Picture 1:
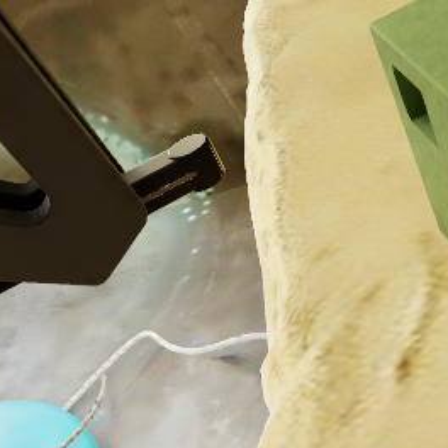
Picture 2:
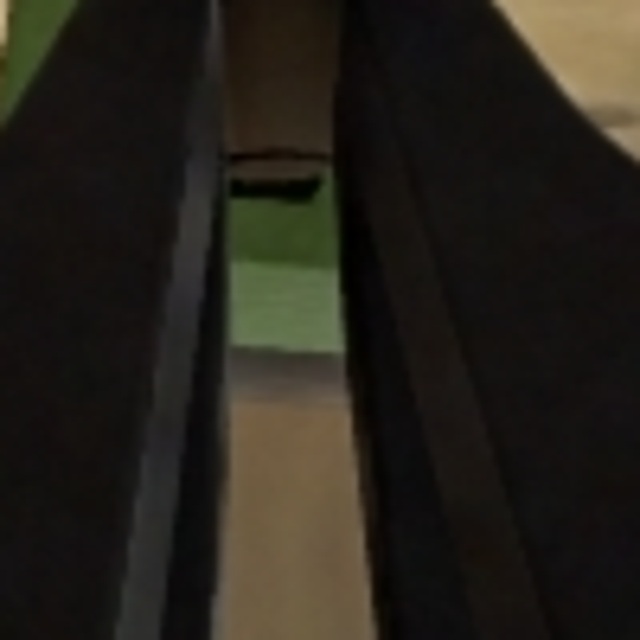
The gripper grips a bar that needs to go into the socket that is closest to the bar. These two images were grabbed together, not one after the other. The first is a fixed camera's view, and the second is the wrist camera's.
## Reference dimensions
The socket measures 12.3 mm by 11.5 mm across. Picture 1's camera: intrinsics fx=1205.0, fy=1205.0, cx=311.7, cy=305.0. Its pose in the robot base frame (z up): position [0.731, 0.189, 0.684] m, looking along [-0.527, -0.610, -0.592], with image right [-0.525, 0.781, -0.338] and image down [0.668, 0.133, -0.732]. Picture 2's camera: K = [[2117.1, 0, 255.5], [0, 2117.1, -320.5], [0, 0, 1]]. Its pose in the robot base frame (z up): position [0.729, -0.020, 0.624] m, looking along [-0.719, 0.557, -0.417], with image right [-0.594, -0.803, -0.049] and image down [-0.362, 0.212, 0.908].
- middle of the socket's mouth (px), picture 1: [414, 105]
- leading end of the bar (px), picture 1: [216, 151]
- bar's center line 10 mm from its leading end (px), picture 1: [160, 181]
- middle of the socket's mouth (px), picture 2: [249, 124]
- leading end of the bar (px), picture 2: [283, 128]
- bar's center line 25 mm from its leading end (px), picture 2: [279, 14]
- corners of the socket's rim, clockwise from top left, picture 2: [178, 45], [333, 57], [323, 204], [163, 192]
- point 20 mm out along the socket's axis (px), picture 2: [244, 58]
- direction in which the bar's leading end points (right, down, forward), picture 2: [0.02, 0.43, 0.90]
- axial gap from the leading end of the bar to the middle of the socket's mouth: 32.0 mm
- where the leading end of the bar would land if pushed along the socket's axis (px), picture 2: [283, 222]
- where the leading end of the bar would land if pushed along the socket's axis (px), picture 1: [393, 60]
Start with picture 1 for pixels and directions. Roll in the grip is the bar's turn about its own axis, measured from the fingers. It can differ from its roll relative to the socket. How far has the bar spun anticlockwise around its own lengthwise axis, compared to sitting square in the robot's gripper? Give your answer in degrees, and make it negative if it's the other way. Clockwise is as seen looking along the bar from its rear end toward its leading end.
0
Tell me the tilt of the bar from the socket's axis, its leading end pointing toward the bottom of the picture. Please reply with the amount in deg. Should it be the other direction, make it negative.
-1
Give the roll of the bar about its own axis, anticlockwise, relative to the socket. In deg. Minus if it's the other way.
+6
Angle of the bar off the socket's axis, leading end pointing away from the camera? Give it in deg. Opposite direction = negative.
0
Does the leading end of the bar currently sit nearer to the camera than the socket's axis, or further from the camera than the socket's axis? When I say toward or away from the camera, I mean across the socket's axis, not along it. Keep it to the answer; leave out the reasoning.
nearer
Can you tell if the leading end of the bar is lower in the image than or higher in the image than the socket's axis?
higher
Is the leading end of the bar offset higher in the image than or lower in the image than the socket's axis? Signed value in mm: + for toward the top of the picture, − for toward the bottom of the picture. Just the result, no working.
+7.9
